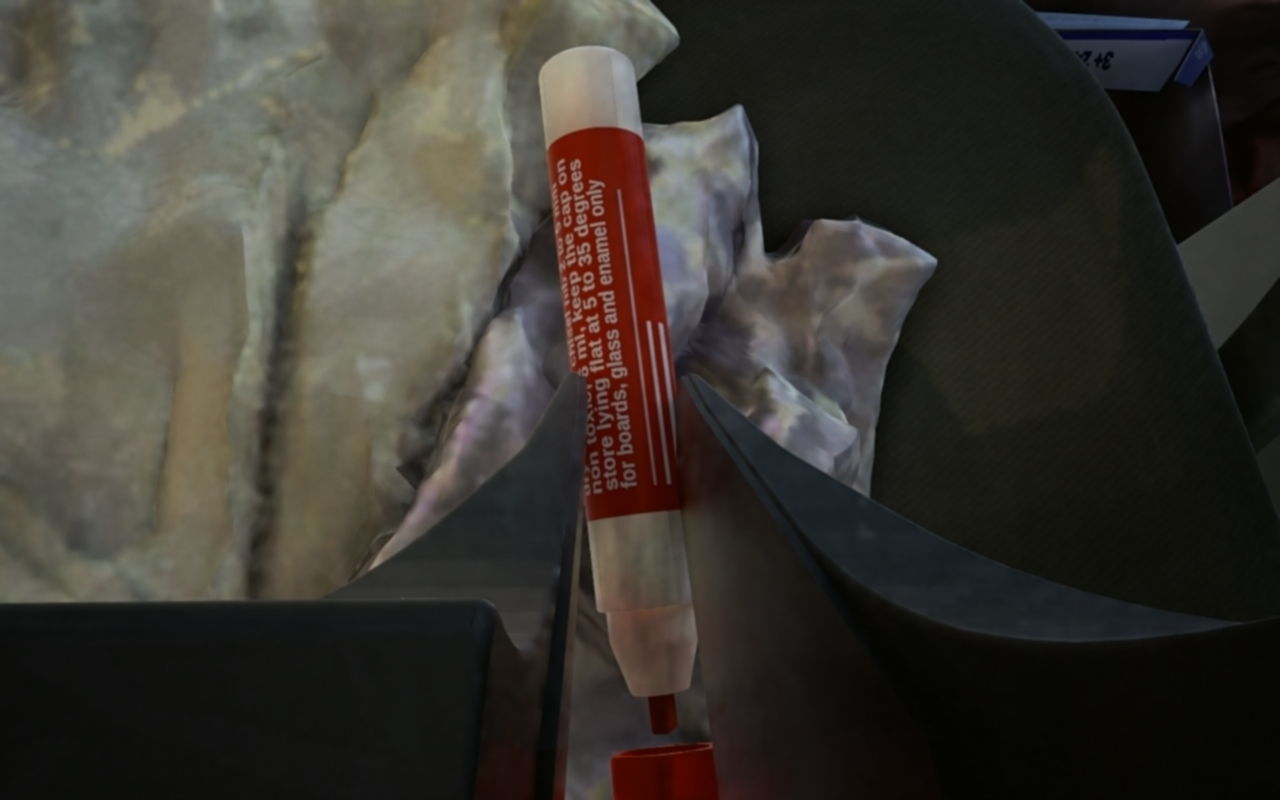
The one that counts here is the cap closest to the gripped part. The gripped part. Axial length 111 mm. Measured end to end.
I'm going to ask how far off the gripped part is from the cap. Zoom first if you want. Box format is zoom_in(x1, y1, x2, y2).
zoom_in(480, 410, 840, 770)
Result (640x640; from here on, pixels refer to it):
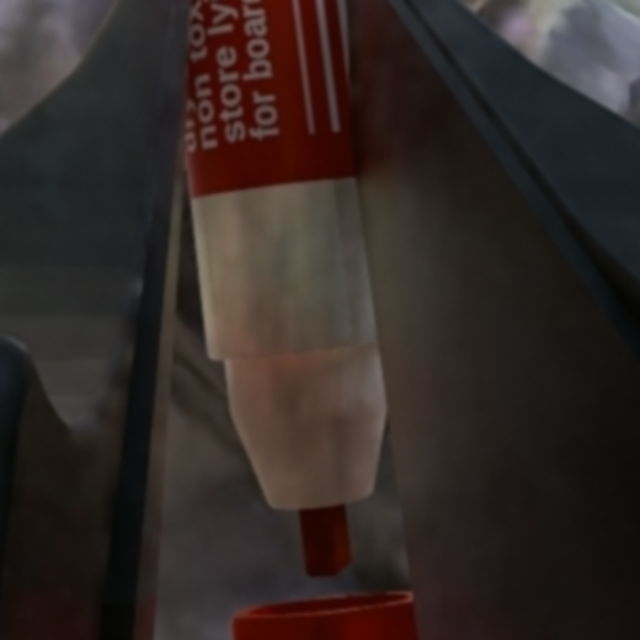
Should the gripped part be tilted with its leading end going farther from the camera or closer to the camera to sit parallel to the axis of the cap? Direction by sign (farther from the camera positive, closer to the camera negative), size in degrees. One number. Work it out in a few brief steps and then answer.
If it were straight, the gripped part would be seen about 86° from end-on
It's seen about 79° from end-on
Its rear end leans 86 - 79 = 7° closer to the camera, so its leading end points farther from the camera
=> -7
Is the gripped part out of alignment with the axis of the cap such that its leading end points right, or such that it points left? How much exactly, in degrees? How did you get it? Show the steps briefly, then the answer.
Leading end at (329, 571)
30 mm back along its center line: (287, 222)
If it were straight, that would be at (295, 225)
The difference has a component of 7.5 px left
At about 11.0 px/mm, that's 7.5 / 11.0 = 0.7 mm
Its rear end leans asin(0.7 / 30) = 1° that way, so its leading end points right
=> 1° right
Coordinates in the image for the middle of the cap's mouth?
(329, 604)
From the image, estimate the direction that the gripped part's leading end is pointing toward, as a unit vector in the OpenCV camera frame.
[0.12, 0.98, -0.17]
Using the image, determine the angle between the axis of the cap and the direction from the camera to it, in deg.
85
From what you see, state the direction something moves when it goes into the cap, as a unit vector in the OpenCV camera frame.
[0.10, 0.95, -0.30]
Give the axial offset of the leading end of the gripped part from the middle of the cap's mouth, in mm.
2.8
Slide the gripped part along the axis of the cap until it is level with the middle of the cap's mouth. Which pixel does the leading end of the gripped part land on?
(333, 606)
